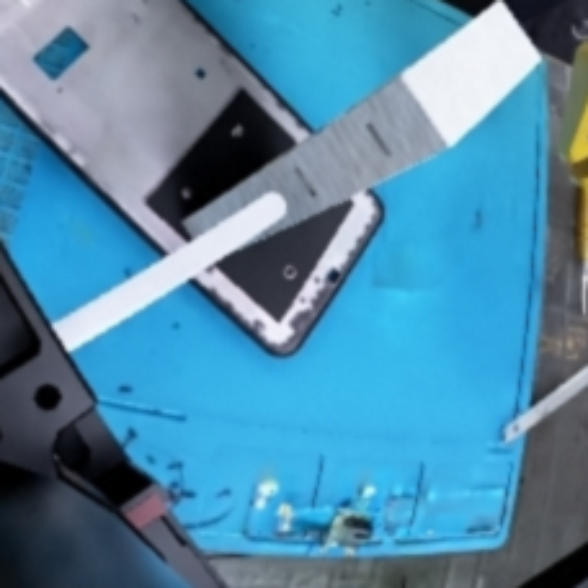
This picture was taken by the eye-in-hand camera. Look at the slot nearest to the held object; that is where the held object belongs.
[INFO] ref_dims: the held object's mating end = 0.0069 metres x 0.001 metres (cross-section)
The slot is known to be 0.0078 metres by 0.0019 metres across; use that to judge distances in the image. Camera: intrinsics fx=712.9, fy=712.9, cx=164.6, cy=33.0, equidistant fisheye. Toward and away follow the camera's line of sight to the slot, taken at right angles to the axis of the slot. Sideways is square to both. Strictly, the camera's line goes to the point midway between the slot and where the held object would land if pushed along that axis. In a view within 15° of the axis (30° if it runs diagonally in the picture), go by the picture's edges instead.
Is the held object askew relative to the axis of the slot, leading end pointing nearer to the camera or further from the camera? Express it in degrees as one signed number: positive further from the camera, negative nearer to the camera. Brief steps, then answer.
If it were straight, the held object would be seen about 59° from end-on
It's seen about 69° from end-on
Its back end leans 69 - 59 = 10° further from the camera, so its leading end points nearer to the camera
Final answer: -10
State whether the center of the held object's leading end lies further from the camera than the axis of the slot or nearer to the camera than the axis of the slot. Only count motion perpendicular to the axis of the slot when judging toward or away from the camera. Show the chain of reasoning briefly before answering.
Leading end at (283, 199), slot at (305, 182)
Gap along the axis ≈ 5.6 mm
Pushed straight in, it lands at (299, 187)
Its miss has a component of 7.8 px further from the camera
Scale that way ≈ 2.3 px/mm
Offset = 7.8 / 2.3 = 3.4 mm
Final answer: further
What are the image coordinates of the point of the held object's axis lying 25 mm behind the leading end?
(195, 256)
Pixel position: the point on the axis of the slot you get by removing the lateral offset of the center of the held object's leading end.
(289, 194)
